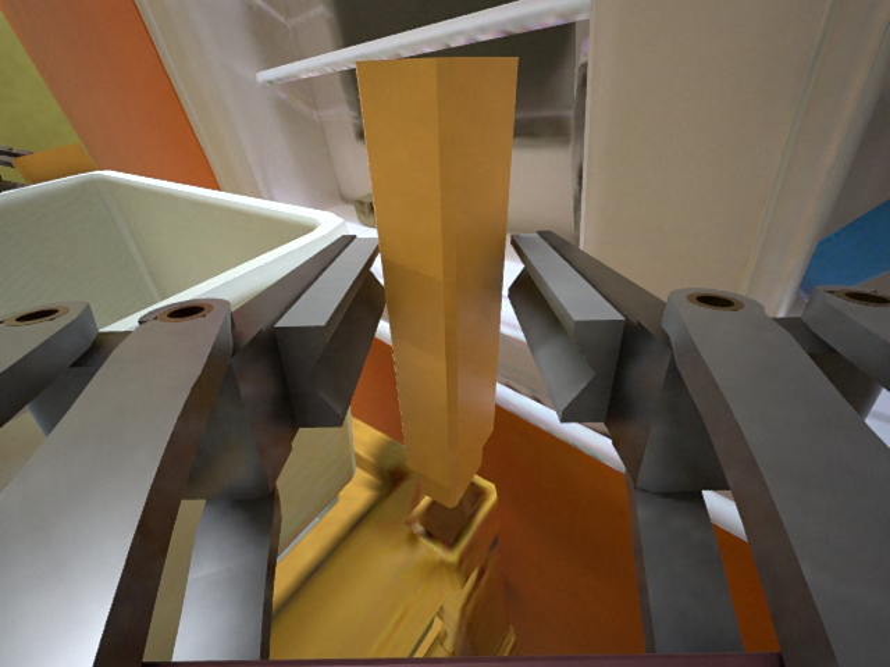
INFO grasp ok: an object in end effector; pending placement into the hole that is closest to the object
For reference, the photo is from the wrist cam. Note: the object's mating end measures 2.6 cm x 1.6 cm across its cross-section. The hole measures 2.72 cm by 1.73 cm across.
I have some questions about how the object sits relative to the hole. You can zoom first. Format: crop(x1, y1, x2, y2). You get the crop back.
crop(320, 260, 700, 640)
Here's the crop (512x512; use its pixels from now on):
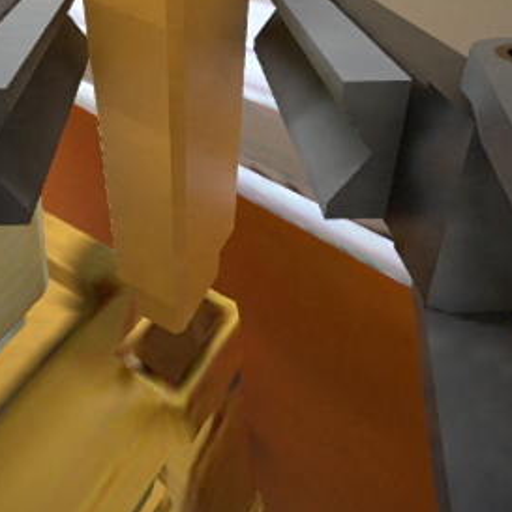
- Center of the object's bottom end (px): (178, 289)
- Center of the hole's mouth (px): (176, 330)
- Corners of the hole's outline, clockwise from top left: (179, 286), (223, 310), (171, 383), (127, 351)
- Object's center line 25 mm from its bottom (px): (177, 235)
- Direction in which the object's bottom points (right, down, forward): [0.03, 0.82, 0.57]
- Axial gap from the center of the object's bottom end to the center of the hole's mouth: 12.2 mm
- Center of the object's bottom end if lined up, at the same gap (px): (170, 307)
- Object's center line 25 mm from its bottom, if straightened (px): (166, 235)
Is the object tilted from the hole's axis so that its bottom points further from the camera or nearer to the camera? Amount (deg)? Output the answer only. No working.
2 degrees further
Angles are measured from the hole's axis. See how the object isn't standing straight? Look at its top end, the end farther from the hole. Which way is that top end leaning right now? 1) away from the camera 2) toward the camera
2
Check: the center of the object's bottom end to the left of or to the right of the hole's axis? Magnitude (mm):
3.6 mm right
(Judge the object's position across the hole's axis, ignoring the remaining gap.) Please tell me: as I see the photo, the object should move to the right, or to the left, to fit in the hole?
To the left
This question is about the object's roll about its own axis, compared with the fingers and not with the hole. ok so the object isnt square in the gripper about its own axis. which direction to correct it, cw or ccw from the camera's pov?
ccw
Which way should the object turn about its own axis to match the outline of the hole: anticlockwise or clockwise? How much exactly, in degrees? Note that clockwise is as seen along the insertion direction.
7 degrees clockwise
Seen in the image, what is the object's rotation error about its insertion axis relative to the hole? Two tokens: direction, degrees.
anticlockwise 7
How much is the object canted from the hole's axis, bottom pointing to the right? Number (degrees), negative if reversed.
-7
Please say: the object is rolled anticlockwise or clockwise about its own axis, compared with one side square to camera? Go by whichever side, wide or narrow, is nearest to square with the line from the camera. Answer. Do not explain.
Clockwise
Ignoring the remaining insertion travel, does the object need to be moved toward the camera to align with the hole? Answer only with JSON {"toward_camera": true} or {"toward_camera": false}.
{"toward_camera": true}
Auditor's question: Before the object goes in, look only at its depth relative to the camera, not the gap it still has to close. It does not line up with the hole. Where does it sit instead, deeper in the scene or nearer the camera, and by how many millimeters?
Deeper in the scene, 5.2 mm
